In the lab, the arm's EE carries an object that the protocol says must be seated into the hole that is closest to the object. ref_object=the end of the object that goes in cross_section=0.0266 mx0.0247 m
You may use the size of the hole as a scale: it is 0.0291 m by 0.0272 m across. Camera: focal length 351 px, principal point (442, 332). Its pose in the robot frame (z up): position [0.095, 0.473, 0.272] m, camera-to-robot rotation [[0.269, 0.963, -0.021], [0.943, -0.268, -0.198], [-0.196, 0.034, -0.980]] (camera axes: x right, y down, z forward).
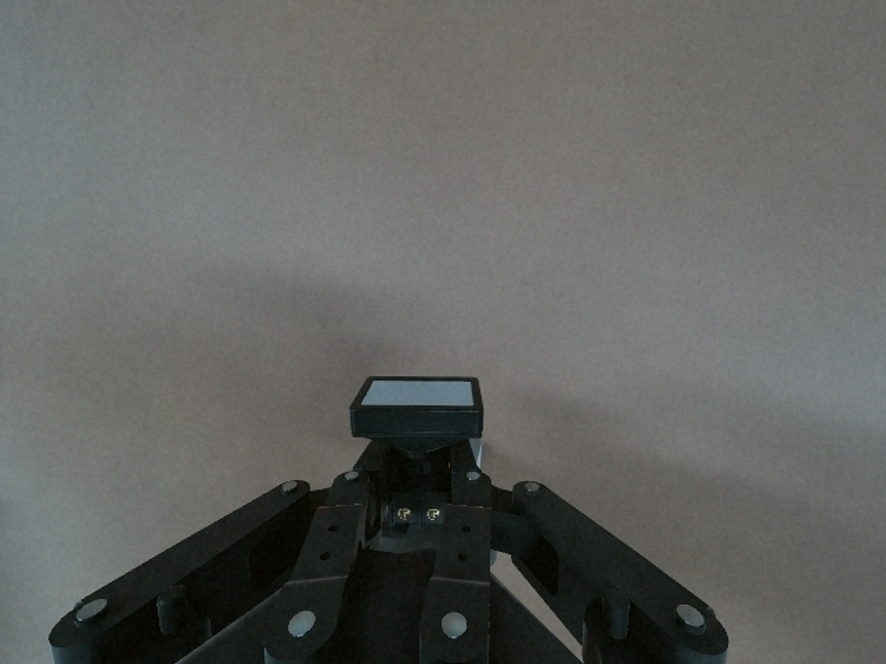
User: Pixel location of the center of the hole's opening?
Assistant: (381, 516)
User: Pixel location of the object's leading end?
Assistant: (421, 508)
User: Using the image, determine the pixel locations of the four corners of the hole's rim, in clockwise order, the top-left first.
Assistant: (364, 496), (419, 507), (402, 541), (338, 527)
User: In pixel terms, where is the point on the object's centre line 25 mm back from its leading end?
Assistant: (420, 461)
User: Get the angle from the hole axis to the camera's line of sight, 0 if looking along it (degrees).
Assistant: 59.0
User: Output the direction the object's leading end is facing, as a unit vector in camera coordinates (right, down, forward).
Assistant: [0.00, 0.96, 0.26]
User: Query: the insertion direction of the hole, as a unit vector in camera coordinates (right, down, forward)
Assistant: [-0.08, 1.00, 0.05]
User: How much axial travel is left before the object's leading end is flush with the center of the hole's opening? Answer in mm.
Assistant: 5.7 mm
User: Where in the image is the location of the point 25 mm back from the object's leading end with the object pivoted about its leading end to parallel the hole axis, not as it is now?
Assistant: (426, 455)
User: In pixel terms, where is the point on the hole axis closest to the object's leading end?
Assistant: (382, 504)
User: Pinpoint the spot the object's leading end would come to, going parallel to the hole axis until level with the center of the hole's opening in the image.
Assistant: (420, 520)
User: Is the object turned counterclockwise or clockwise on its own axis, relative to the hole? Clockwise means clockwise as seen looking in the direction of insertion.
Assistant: counterclockwise
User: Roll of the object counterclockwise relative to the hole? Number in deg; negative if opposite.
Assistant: 10.5
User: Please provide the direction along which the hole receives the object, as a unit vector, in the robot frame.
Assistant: [0.94, -0.35, 0.00]
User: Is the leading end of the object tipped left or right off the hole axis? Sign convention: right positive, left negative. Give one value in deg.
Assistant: 5.6
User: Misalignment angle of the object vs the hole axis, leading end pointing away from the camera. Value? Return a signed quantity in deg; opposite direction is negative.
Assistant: 12.0
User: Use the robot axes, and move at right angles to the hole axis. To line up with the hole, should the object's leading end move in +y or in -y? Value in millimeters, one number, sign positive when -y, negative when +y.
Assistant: 17.1
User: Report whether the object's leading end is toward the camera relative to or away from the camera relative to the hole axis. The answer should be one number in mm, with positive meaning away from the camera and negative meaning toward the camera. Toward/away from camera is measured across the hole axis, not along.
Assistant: -2.0
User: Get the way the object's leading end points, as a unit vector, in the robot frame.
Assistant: [0.92, -0.31, -0.23]
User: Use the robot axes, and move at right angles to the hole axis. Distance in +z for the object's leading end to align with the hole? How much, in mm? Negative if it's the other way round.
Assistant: 3.0
